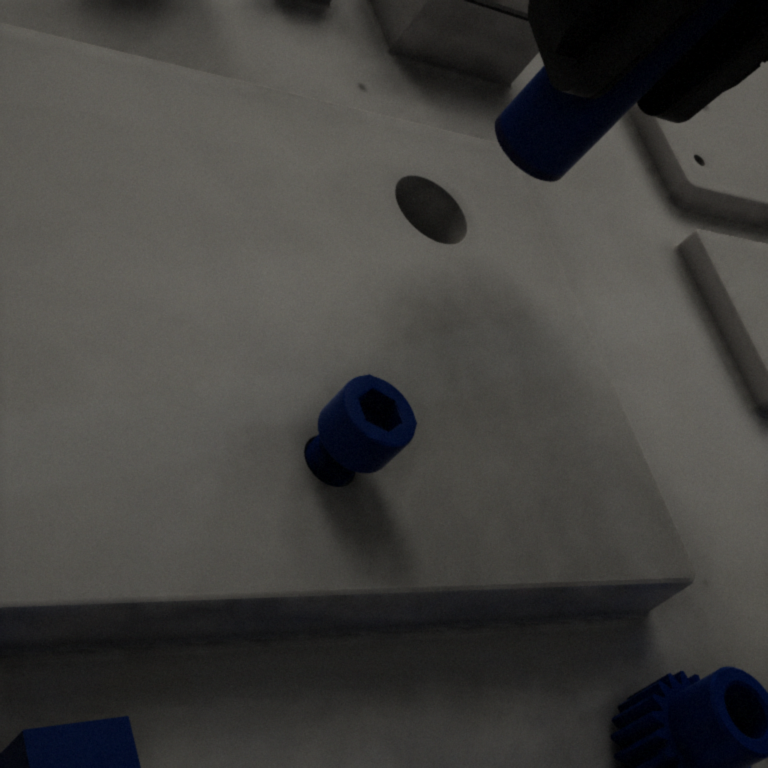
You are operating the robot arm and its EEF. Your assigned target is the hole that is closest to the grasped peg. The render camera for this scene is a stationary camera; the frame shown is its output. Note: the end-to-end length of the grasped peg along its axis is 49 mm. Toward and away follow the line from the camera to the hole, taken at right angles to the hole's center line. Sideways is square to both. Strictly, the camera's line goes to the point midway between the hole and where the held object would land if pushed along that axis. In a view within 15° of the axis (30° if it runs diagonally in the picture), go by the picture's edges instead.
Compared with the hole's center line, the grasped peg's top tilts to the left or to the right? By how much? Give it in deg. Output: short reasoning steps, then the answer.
Leading end at (528, 148)
10 mm back along its center line: (562, 112)
If it were straight, that would be at (562, 111)
The difference has a component of 0.6 px to the right
At about 5.6 px/mm, that's 0.6 / 5.6 = 0.1 mm
Its top leans asin(0.1 / 10) = 1° that way, so its leading end points to the left
Final answer: Right, 1 degree
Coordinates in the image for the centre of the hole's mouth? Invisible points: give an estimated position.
(431, 209)
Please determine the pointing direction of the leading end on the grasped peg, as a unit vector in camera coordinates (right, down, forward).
[-0.54, 0.53, 0.66]
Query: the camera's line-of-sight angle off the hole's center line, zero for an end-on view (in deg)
57 degrees
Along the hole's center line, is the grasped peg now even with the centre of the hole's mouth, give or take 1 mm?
No
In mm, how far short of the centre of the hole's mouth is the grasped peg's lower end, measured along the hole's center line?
24.2 mm
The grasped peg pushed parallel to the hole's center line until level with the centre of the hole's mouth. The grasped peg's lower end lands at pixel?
(453, 230)
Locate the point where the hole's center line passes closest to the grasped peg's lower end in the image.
(506, 126)
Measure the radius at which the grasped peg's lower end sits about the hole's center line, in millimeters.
5.7 mm
